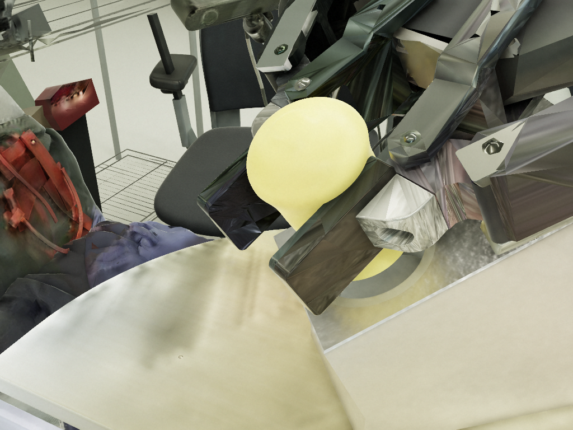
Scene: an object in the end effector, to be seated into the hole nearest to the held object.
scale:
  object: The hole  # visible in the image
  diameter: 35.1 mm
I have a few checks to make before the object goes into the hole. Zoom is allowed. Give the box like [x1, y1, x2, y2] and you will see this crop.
[120, 40, 450, 370]
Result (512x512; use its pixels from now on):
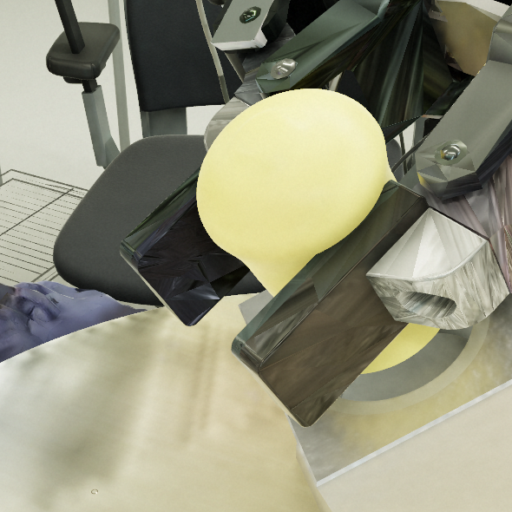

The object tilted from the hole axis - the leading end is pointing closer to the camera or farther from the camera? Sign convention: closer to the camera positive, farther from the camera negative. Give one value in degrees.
-11

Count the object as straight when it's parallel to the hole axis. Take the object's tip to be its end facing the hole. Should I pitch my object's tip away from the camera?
No.

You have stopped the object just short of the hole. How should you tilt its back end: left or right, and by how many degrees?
Right, 5°

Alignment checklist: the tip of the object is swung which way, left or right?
right

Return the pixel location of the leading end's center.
[370, 296]

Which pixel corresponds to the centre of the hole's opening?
[386, 329]

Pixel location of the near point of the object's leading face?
[403, 363]

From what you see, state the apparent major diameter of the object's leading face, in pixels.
178 px

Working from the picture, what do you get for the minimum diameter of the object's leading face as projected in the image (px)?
140 px

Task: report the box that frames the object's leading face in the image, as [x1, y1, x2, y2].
[288, 222, 456, 375]

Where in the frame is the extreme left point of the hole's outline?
[305, 367]

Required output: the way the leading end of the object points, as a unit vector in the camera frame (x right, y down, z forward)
[0.42, 0.53, 0.74]

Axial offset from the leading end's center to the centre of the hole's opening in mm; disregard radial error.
9.5 mm

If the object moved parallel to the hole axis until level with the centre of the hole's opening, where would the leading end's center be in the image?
[385, 328]

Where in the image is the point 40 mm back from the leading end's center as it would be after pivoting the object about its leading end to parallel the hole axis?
[293, 135]

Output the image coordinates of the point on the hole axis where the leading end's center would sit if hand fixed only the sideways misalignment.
[370, 297]
